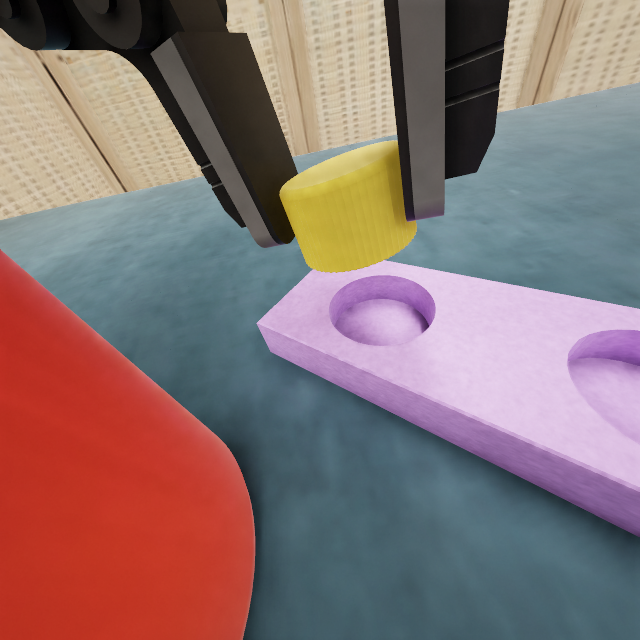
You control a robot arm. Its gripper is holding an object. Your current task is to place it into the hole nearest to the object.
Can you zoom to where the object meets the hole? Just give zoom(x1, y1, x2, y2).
zoom(210, 100, 520, 410)
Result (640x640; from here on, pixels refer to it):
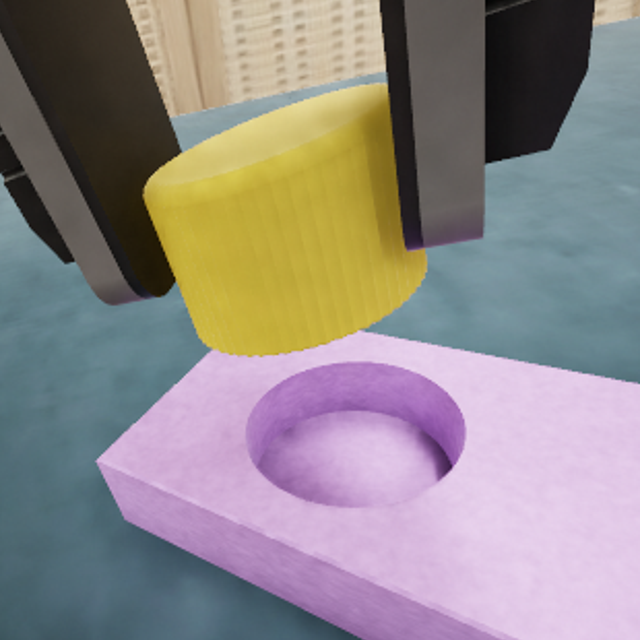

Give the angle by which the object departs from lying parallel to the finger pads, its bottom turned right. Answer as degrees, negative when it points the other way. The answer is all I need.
1

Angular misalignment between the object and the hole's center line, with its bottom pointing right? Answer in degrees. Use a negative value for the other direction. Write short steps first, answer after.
Bottom at (305, 293)
10 mm back along its center line: (284, 215)
If it were straight, that would be at (299, 213)
The difference has a component of 14.8 px left
At about 8.71 px/mm, that's 14.8 / 8.71 = 1.7 mm
Its tail end leans asin(1.7 / 10) = 10° that way, so its bottom points right
Final answer: 10

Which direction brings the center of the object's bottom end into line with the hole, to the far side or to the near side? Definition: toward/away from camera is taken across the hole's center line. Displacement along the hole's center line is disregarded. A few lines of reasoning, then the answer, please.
Bottom at (305, 293), hole at (350, 424)
Gap along the axis ≈ 21.4 mm
Pushed straight in, it lands at (314, 418)
Its miss has a component of 8.3 px to the far side
Scale that way ≈ 4.32 px/mm
Offset = 8.3 / 4.32 = 1.9 mm
Final answer: near side

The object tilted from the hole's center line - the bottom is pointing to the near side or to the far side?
near side

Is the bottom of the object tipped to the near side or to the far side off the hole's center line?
near side

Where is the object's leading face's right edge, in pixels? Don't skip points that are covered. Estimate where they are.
(426, 261)
